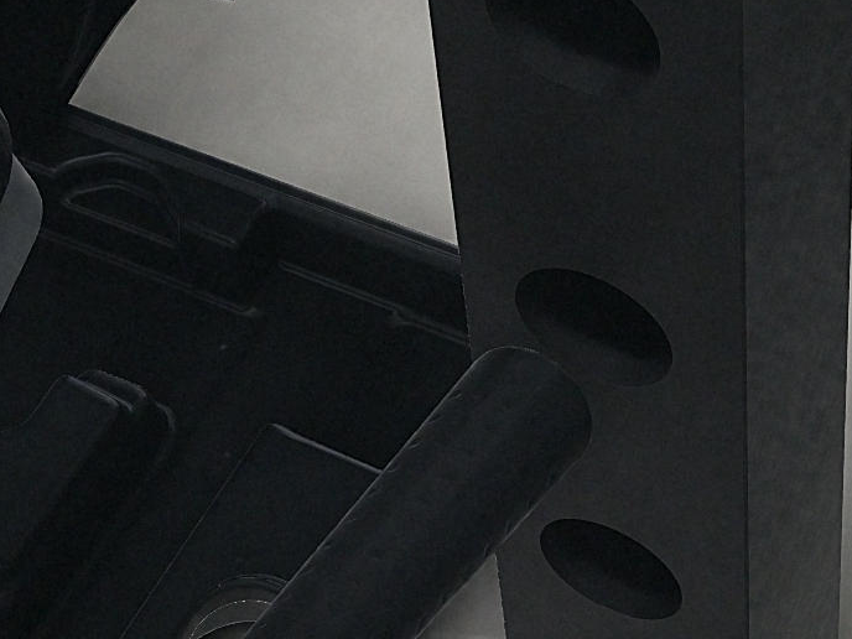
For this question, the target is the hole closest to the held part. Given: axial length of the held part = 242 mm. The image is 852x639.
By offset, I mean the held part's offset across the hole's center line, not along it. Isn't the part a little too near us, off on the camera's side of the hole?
No

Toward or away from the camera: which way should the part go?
Toward the camera

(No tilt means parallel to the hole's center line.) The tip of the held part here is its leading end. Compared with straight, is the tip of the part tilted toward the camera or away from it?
The tip is tilted 13° away from the camera.

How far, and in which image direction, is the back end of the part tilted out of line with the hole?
8° to the left

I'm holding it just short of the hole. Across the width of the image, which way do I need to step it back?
To the right.

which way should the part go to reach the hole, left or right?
right
